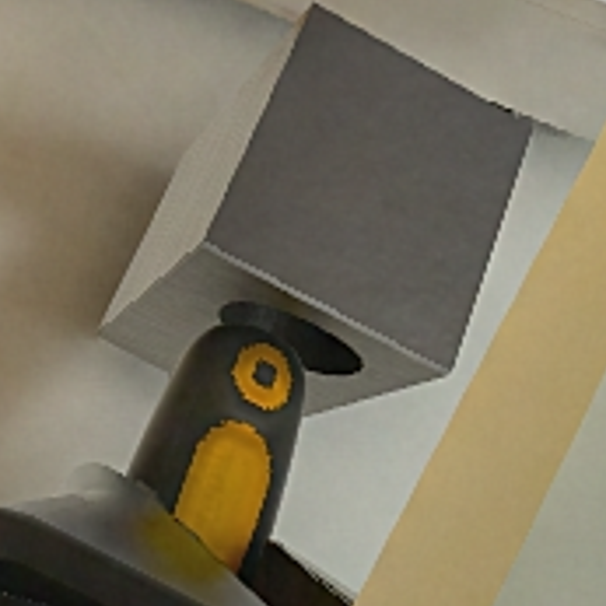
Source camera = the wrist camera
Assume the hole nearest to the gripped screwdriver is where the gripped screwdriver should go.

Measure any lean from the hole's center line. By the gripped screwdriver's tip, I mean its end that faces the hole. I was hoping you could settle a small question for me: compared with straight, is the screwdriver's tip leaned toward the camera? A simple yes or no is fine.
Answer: No
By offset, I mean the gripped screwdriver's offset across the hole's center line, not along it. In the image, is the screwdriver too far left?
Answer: Yes
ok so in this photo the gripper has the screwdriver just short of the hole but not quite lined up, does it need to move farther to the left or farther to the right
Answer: farther to the right
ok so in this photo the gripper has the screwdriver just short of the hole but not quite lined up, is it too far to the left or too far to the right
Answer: too far to the left
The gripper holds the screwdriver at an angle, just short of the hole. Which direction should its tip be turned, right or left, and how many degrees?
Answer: Right, 3.2 degrees
